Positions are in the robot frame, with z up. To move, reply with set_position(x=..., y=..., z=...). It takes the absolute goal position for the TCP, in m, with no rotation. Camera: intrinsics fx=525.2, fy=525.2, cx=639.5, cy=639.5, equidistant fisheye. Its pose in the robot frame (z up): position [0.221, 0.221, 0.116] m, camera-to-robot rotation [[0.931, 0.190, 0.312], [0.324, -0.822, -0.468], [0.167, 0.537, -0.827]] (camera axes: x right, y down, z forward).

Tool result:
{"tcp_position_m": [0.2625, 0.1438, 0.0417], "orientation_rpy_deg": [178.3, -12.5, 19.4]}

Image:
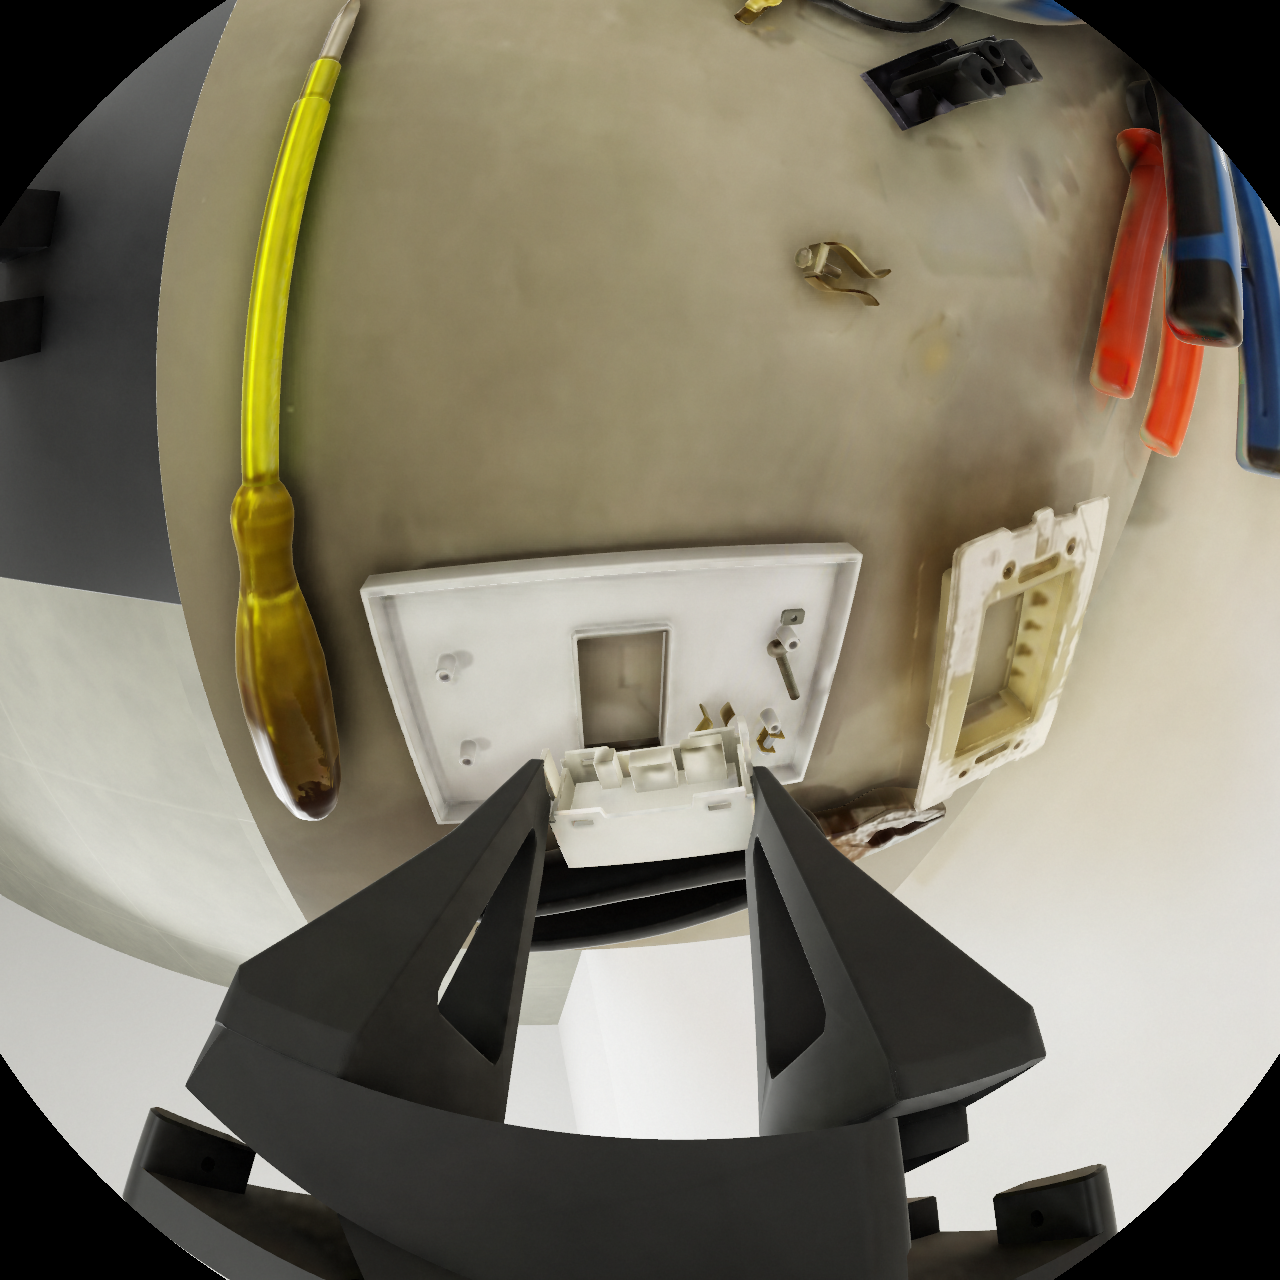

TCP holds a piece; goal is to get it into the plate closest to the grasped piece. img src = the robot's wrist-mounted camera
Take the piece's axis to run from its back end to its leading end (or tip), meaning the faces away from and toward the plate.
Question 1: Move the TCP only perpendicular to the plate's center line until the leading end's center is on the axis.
set_position(x=0.2593, y=0.1424, z=0.0417)
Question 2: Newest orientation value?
[178.3, -12.5, 19.4]
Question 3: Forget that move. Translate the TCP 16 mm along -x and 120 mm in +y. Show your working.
Now at [0.2625, 0.1438, 0.0417]
Move by [-0.0160, 0.1200, 0.0000]
x: 0.2625 - 0.0160 = 0.2465
y: 0.1438 + 0.1200 = 0.2638
z: 0.0417 + 0.0000 = 0.0417
Answer: set_position(x=0.2465, y=0.2638, z=0.0417)
